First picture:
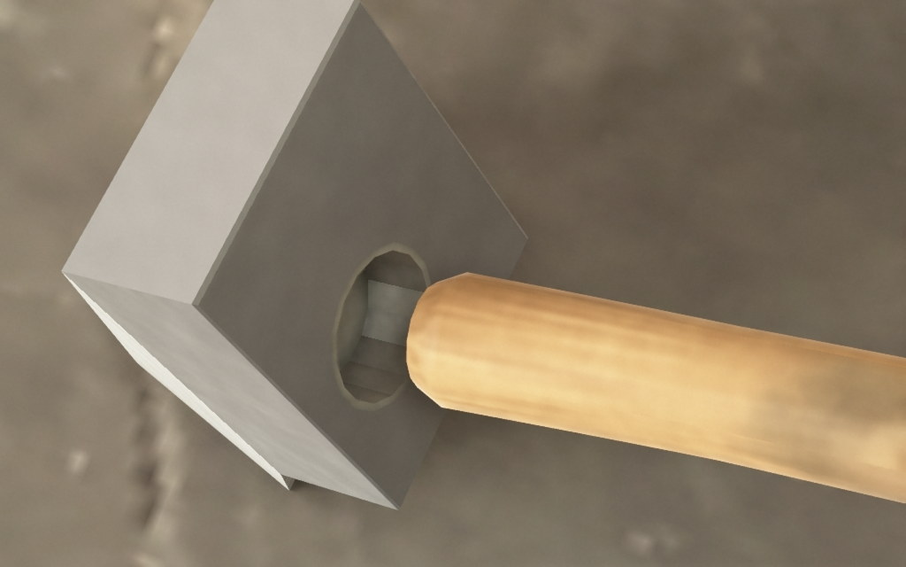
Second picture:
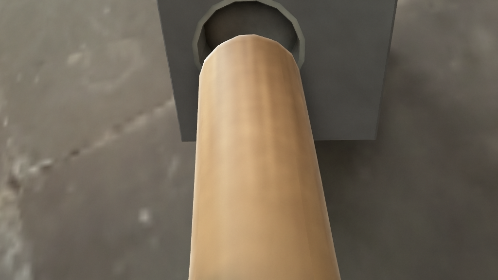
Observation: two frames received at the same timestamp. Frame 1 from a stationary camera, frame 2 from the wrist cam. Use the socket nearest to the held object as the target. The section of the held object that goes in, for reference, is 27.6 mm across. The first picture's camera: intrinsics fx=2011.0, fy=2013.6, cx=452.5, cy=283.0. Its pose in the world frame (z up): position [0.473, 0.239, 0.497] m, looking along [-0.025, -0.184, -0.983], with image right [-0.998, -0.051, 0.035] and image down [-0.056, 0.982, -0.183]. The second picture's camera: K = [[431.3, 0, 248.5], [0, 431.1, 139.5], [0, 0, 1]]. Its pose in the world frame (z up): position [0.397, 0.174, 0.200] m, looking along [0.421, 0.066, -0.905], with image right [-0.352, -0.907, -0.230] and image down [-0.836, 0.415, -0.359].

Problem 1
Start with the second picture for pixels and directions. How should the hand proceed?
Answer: Swing the held object's rear end 7° left and 4° towards the camera, pivoting on its leading end. Then slide it straight in.
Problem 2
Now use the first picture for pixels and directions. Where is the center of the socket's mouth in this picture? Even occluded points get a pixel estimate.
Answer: [383, 327]
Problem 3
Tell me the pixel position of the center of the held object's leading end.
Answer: [430, 336]
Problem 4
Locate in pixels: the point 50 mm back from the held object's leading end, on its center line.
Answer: [661, 372]
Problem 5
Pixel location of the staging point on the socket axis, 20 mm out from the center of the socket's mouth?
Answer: [463, 347]
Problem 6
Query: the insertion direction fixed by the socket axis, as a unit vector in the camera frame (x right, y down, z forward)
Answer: [-0.82, -0.19, 0.54]
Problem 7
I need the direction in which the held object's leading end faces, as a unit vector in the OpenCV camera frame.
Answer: [-0.89, -0.13, 0.43]
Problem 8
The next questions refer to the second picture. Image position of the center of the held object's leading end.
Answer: [248, 68]
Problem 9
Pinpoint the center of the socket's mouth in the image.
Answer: [248, 51]
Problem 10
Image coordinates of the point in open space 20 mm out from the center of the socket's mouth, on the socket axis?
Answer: [244, 82]
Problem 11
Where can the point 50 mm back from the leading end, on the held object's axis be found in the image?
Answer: [264, 198]
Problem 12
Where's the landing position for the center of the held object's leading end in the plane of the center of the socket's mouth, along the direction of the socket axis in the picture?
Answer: [250, 51]
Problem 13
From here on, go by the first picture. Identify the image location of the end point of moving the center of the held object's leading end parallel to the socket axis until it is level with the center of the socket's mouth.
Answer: [384, 324]
